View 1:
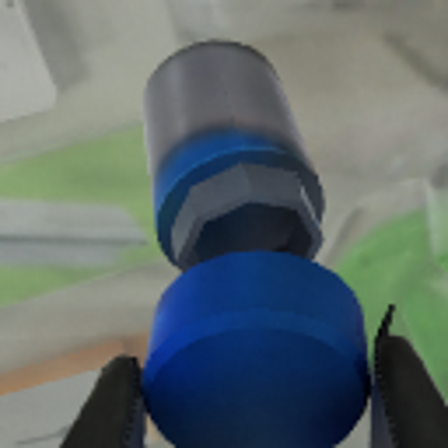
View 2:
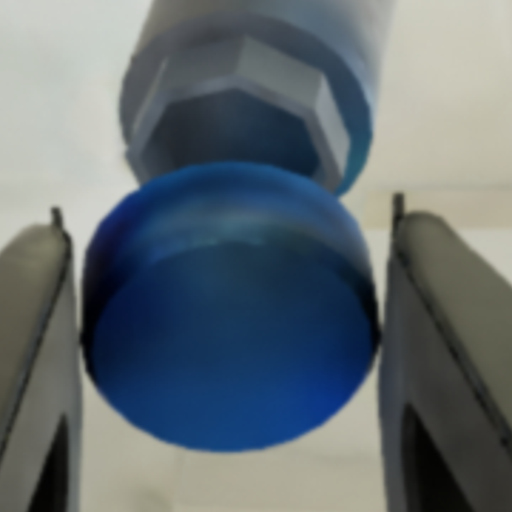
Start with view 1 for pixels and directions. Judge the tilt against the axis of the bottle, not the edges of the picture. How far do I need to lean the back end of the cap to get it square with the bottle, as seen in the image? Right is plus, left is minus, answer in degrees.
11.8°

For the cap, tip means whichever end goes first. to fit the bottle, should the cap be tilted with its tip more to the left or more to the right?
left

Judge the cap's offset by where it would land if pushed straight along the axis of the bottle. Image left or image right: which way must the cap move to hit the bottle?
Image right

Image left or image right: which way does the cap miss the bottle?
Image left

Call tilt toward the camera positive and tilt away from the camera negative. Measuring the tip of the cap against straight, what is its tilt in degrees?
-2.4°

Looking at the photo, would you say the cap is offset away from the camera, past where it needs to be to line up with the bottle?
No

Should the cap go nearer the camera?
No

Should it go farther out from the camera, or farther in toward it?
Farther out from the camera, 2.1 mm.
